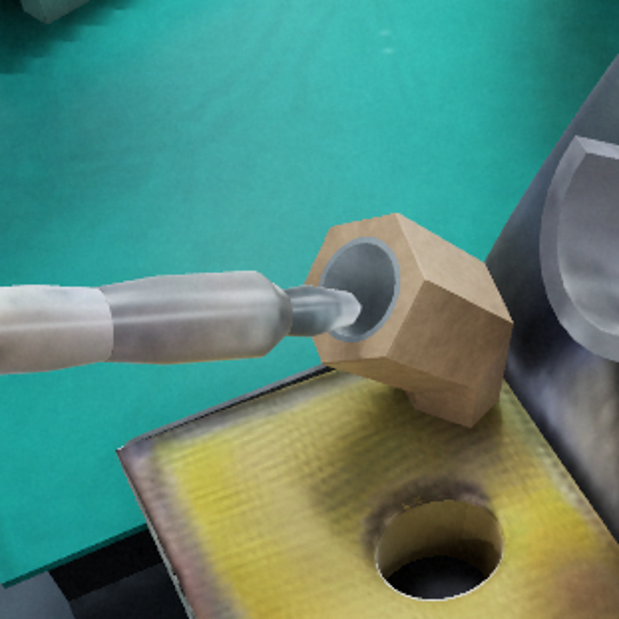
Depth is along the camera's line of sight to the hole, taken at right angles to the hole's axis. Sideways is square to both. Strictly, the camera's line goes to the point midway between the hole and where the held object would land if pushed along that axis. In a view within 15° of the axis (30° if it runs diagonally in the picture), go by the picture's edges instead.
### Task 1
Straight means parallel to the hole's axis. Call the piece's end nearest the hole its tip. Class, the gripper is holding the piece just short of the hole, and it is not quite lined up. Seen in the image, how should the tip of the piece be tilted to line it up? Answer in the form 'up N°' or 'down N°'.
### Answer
down 20°
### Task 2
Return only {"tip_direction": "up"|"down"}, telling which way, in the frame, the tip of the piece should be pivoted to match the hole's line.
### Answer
{"tip_direction": "down"}
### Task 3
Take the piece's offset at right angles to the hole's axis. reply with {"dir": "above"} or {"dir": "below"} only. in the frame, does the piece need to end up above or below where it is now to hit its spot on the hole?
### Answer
{"dir": "above"}
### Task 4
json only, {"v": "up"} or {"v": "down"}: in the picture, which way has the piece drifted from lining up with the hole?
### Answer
{"v": "down"}
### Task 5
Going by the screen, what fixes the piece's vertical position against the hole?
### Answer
Bring it higher
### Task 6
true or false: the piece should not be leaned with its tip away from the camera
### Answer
false
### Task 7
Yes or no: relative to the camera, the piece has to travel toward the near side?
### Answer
No
